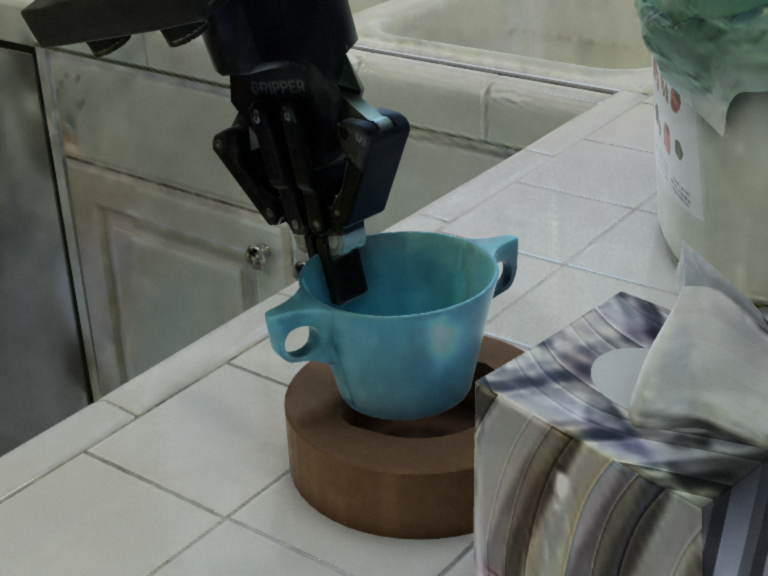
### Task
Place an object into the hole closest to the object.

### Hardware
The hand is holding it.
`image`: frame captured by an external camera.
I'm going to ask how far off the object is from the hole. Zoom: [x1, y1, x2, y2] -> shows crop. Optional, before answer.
[270, 200, 590, 520]
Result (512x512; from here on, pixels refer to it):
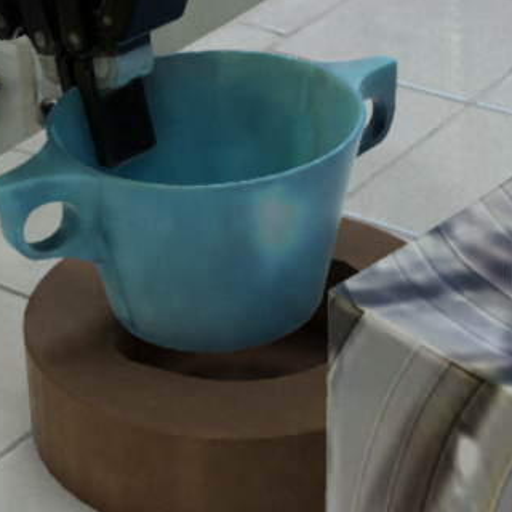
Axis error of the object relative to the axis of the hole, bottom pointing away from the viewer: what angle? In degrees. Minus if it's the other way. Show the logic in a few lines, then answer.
Bottom at x=216, y=299
50 mm back along its center line: x=208, y=160
If it were straight, that would be at x=211, y=160
The difference has a component of 0.8 px away from the viewer
At about 1.5 px/mm, that's 0.8 / 1.5 = 0.5 mm
Its tail end leans asin(0.5 / 50) = 1° that way, so its bottom points toward the viewer
So: -1
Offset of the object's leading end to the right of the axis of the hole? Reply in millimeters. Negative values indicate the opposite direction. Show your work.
Bottom at x=216, y=299, hole at x=241, y=309
Gap along the axis ≈ 3.0 mm
Pushed straight in, it lands at x=216, y=307
Its miss has a component of 24.6 px to the left
Scale that way ≈ 3.12 px/mm
Offset = 24.6 / 3.12 = 7.9 mm
So: -7.9
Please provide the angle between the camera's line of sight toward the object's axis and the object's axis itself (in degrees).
59
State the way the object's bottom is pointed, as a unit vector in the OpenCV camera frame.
[0.05, 0.89, 0.44]
